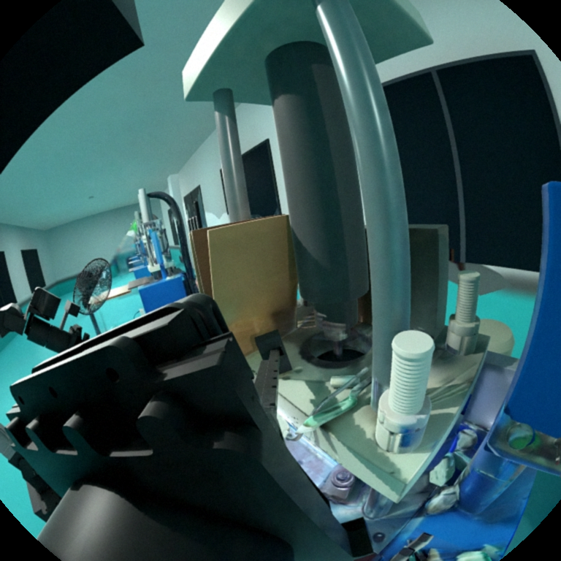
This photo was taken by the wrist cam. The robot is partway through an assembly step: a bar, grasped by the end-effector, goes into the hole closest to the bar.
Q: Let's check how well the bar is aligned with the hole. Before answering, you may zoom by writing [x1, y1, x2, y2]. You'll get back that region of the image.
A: [210, 300, 310, 400]
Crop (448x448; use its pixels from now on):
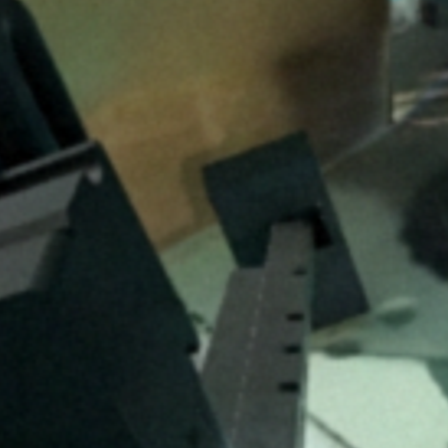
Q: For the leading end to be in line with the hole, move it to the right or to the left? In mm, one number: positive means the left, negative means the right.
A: -4.1
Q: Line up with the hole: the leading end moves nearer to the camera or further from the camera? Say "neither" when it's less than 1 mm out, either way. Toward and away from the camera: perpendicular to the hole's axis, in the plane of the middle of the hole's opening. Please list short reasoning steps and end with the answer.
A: Leading end at [294, 241], hole at [304, 232]
Gap along the axis ≈ 9.1 mm
Pushed straight in, it lands at [288, 226]
Its miss has a component of 10.7 px nearer to the camera
Scale that way ≈ 2.63 px/mm
Offset = 10.7 / 2.63 = 4.1 mm
Answer: Further
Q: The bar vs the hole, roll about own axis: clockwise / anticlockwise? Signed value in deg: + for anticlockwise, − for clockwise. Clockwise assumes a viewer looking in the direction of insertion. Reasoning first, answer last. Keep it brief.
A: Across its leading end, its midline runs from [275, 242] to [312, 240]
Matched to the hole, that would run from [276, 246] to [311, 235]
So it's rolled about 15° clockwise
Answer: -15
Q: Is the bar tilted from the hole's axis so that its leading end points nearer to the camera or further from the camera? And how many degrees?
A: Further, 18°
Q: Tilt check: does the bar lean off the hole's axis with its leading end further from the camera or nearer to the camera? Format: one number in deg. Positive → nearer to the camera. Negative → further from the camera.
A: -18
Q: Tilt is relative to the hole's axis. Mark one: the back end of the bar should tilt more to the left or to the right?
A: right
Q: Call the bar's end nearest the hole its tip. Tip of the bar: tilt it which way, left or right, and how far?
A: 7° to the left
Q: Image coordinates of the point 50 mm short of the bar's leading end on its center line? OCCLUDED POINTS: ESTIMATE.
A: [288, 291]
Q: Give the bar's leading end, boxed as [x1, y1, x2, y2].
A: [273, 219, 314, 262]
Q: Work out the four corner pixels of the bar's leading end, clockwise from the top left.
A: [273, 222], [310, 219], [314, 260], [277, 262]
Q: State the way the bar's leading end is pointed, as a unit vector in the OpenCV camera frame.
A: [0.01, 0.02, 1.00]
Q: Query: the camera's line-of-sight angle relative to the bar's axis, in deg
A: 16°
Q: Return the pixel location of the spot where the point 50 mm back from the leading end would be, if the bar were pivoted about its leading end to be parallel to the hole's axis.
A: [326, 333]
